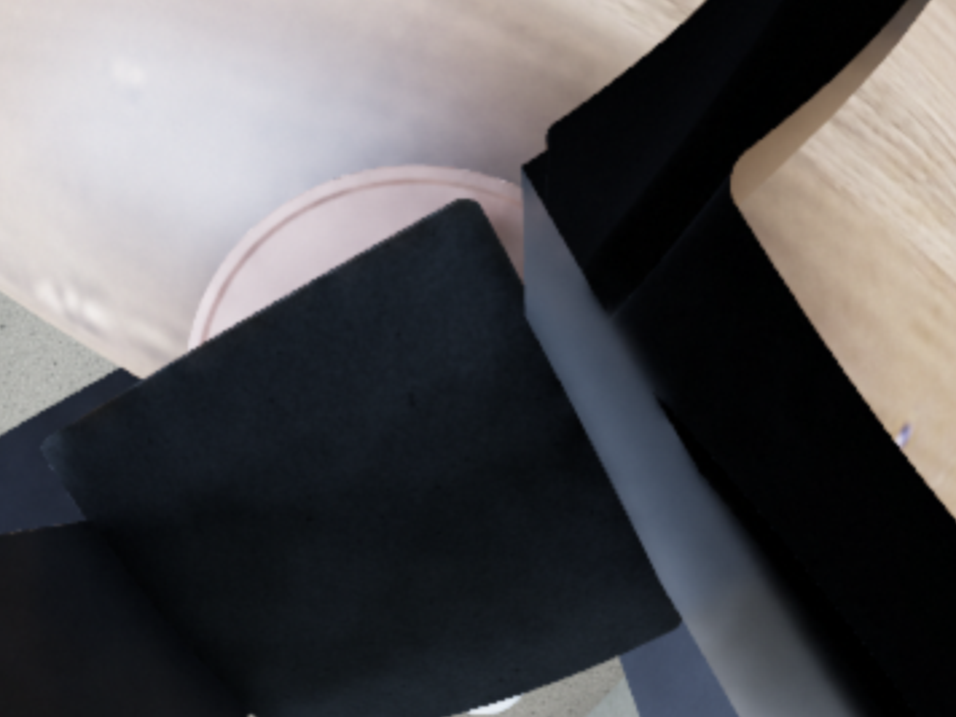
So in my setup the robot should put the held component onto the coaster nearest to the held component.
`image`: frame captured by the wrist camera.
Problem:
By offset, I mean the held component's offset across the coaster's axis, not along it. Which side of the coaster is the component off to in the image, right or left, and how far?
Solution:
Left, 3.5 mm
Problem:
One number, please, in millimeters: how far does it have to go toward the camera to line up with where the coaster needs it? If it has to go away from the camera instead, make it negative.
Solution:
-5.6 mm
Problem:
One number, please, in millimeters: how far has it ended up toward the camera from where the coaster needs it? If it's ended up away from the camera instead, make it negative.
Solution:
+5.6 mm
